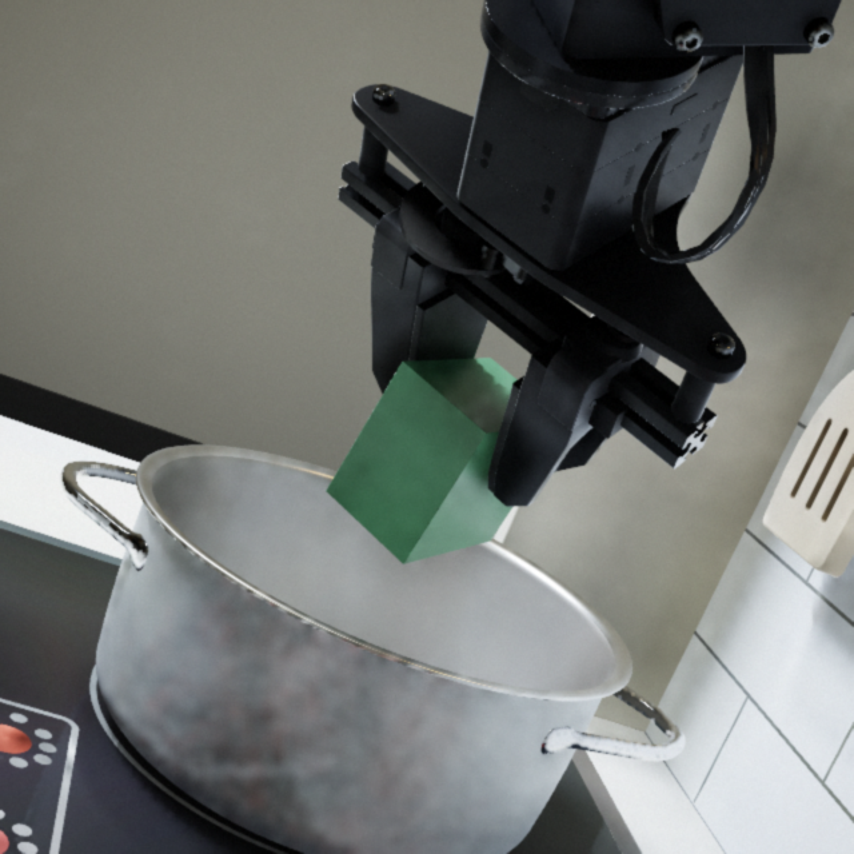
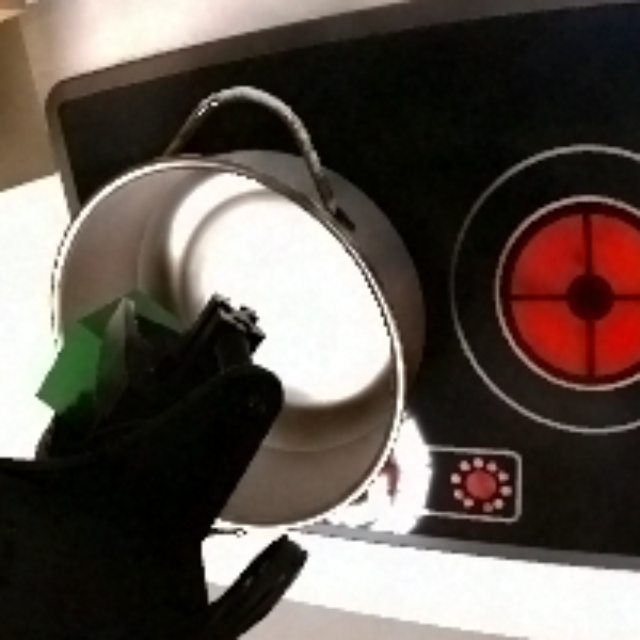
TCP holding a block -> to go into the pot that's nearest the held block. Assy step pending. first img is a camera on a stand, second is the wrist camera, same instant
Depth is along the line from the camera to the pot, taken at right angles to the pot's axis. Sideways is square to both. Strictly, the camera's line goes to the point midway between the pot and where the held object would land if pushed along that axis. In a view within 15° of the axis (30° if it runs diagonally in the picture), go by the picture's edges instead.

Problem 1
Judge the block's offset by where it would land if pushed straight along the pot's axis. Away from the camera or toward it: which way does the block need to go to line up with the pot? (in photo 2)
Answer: toward
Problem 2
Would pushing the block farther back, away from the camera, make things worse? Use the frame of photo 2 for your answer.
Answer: Yes
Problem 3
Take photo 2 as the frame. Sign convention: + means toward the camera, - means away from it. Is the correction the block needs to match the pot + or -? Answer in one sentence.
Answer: The correction is +.
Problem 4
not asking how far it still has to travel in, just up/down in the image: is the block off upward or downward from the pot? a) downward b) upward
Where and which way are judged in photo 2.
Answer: b
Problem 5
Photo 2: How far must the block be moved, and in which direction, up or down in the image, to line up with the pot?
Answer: 7 mm down
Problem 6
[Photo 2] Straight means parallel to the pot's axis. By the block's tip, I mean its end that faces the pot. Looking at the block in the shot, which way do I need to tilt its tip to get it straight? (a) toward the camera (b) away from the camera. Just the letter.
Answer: a
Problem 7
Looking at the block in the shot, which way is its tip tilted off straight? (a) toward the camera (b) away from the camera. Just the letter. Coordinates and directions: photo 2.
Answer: b
